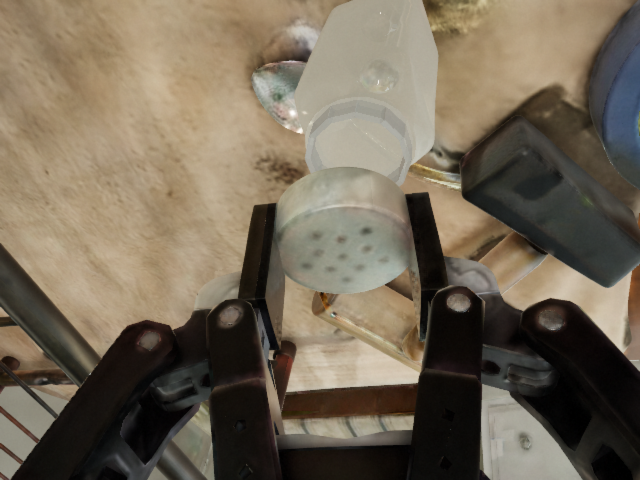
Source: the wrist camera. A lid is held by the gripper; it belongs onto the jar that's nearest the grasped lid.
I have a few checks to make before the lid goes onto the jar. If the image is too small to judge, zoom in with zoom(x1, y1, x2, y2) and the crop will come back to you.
zoom(260, 70, 500, 310)
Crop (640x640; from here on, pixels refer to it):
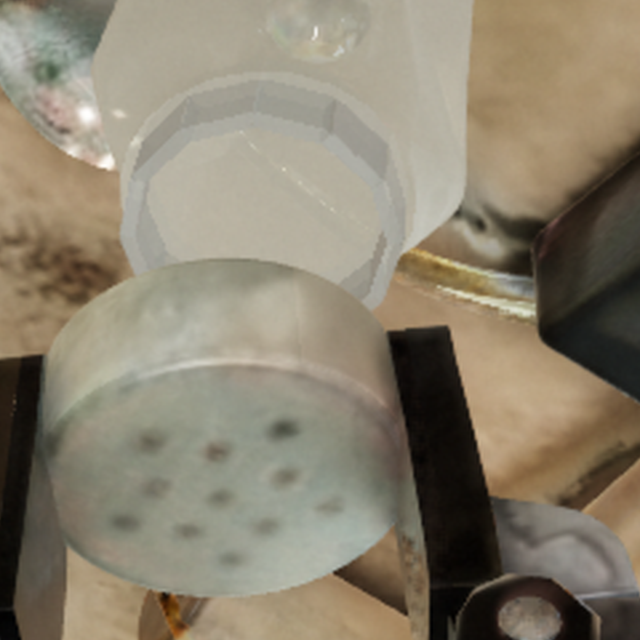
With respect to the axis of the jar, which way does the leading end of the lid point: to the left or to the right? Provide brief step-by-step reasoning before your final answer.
Leading end at (218, 388)
10 mm back along its center line: (221, 452)
If it were straight, that would be at (206, 446)
The difference has a component of 15.7 px to the right
At about 9.11 px/mm, that's 15.7 / 9.11 = 1.7 mm
Its back end leans asin(1.7 / 10) = 10° that way, so its leading end points to the left
Answer: Left
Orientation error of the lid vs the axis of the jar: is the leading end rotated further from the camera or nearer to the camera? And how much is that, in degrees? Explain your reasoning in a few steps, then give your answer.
Leading end at (218, 388)
10 mm back along its center line: (221, 452)
If it were straight, that would be at (206, 446)
The difference has a component of 4.2 px further from the camera
At about 6.67 px/mm, that's 4.2 / 6.67 = 0.6 mm
Its back end leans asin(0.6 / 10) = 3° that way, so its leading end points nearer to the camera
Answer: Nearer, 3°
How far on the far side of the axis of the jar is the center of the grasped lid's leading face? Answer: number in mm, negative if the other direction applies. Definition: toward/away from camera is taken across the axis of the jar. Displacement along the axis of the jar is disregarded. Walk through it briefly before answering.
Leading end at (218, 388), jar at (258, 240)
Gap along the axis ≈ 24.0 mm
Pushed straight on, it lands at (243, 267)
Its miss has a component of 29.6 px further from the camera
Scale that way ≈ 6.59 px/mm
Offset = 29.6 / 6.59 = 4.5 mm
Answer: +4.5
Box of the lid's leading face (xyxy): [40, 252, 397, 503]
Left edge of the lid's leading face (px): (39, 374)
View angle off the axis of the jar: 35°
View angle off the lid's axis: 45°
